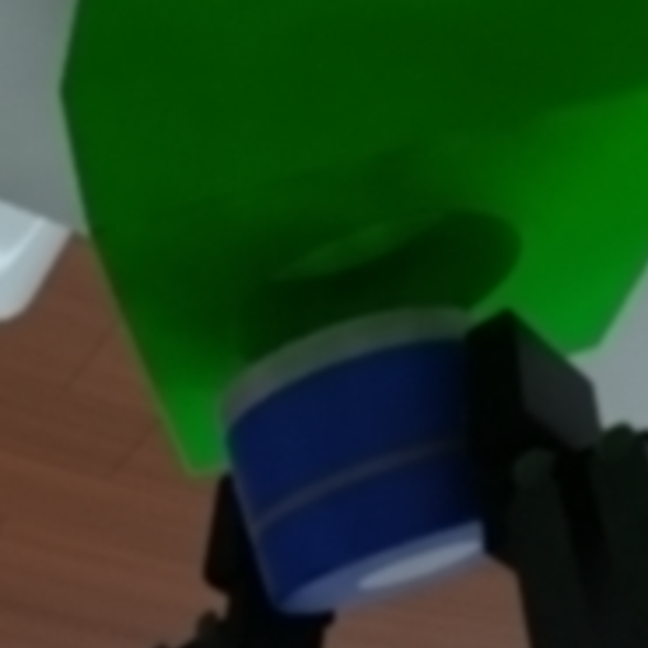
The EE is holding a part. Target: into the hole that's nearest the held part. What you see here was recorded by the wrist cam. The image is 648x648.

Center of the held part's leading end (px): (352, 375)
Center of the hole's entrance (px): (378, 298)
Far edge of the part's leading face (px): (370, 414)
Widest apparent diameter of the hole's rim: 309 px
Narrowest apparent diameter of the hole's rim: 122 px
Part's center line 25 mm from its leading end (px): (414, 551)
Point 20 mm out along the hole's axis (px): (428, 426)
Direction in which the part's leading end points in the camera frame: [-0.33, -0.82, 0.46]
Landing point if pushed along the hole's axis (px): (327, 304)

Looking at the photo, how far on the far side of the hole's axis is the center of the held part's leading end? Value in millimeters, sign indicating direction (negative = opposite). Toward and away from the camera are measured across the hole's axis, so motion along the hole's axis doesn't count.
-4.2

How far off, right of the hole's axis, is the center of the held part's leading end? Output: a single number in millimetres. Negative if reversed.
-7.0
